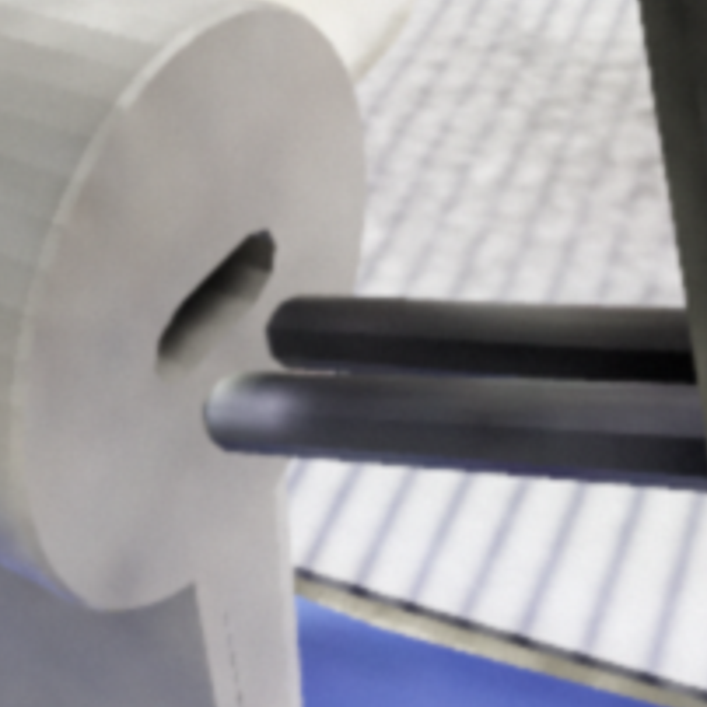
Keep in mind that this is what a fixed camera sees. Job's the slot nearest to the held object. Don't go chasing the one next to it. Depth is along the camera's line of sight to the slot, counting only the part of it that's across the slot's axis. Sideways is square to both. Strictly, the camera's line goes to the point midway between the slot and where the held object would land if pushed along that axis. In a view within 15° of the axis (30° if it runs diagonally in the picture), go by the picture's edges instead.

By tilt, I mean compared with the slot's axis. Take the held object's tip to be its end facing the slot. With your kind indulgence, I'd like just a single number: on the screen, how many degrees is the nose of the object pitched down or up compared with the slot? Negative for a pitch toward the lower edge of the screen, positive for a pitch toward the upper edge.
-14°

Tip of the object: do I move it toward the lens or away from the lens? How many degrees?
Toward the lens, 12°

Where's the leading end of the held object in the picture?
[244, 368]

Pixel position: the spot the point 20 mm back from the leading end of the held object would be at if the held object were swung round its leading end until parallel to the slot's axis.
[584, 502]

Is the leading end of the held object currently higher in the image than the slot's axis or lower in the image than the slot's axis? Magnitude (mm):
Lower, 2.9 mm

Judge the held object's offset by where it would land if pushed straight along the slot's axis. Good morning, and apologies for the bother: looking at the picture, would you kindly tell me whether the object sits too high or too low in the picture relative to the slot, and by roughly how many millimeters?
Too low, by 2.9 mm

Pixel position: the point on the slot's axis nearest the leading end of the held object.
[284, 329]

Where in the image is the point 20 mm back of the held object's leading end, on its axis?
[570, 391]

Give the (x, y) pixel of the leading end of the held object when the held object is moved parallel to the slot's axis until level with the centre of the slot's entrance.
[177, 342]

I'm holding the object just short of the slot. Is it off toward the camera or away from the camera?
It's off toward the camera.

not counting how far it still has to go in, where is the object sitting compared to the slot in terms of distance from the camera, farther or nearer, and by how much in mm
nearer, 3.2 mm

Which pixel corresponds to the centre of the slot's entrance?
[218, 304]
